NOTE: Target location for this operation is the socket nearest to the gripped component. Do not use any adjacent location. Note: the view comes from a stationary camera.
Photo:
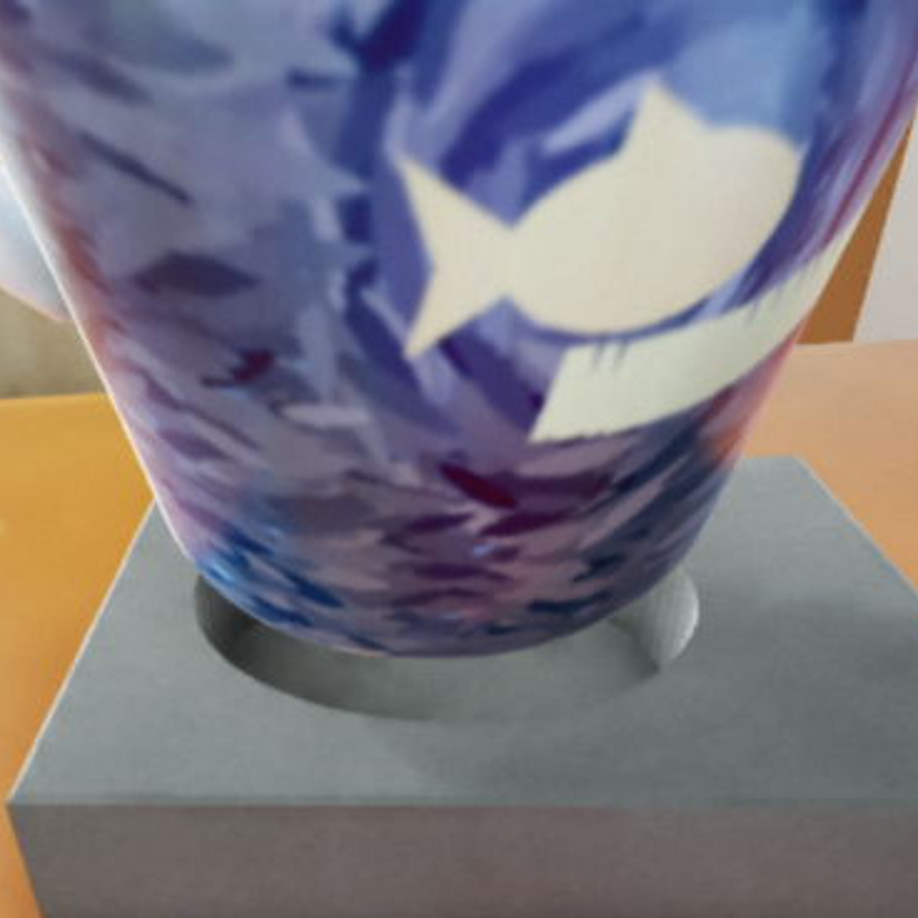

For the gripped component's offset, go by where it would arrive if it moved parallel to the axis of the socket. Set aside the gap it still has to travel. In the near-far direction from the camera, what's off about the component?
It's too near the camera.
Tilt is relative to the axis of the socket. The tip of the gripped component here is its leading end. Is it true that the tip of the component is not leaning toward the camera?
Yes
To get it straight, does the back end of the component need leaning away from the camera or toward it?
Away from the camera
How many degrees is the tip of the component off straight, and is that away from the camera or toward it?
14.5°, away from the camera
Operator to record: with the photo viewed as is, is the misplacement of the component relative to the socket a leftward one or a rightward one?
Leftward
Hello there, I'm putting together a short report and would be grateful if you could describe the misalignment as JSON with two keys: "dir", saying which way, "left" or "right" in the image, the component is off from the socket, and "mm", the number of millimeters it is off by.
{"dir": "left", "mm": 2}
